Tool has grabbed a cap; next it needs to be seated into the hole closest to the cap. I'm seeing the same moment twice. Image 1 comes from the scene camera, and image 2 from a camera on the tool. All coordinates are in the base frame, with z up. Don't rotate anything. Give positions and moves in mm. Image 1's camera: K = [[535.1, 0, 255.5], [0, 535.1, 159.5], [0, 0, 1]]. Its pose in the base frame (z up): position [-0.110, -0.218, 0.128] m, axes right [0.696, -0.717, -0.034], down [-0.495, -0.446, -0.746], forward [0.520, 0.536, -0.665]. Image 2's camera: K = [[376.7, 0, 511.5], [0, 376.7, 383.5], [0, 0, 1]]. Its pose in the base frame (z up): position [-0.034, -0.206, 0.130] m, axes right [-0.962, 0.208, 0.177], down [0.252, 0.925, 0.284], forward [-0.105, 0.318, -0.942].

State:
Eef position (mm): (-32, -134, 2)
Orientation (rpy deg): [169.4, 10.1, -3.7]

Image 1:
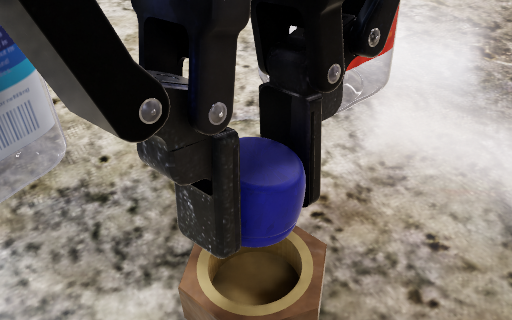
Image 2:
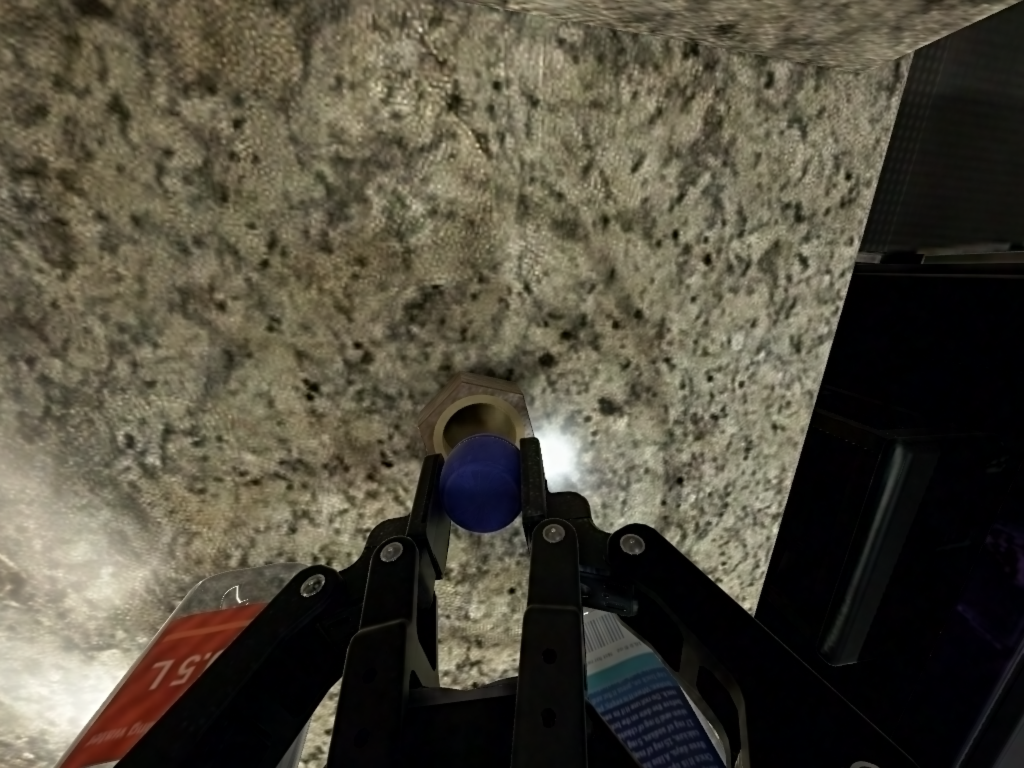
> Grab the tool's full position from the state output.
(-32, -134, 2)

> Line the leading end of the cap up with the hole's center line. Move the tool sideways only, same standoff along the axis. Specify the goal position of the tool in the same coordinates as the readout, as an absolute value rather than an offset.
(-32, -136, 2)
